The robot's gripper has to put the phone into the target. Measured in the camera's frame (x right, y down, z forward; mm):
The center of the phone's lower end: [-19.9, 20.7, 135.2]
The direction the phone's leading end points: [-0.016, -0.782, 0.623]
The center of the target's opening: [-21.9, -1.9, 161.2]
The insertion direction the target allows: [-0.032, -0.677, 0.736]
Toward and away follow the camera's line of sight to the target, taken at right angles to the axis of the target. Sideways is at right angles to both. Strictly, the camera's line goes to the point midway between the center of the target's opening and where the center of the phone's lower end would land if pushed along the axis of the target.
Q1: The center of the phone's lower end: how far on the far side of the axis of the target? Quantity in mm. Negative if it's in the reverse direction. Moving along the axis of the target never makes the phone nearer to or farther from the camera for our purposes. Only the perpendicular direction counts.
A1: -1.2
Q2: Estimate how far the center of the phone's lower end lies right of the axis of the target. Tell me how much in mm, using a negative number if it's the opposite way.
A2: 0.8
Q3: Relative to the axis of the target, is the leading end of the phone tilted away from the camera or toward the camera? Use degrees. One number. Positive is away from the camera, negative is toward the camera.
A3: -9
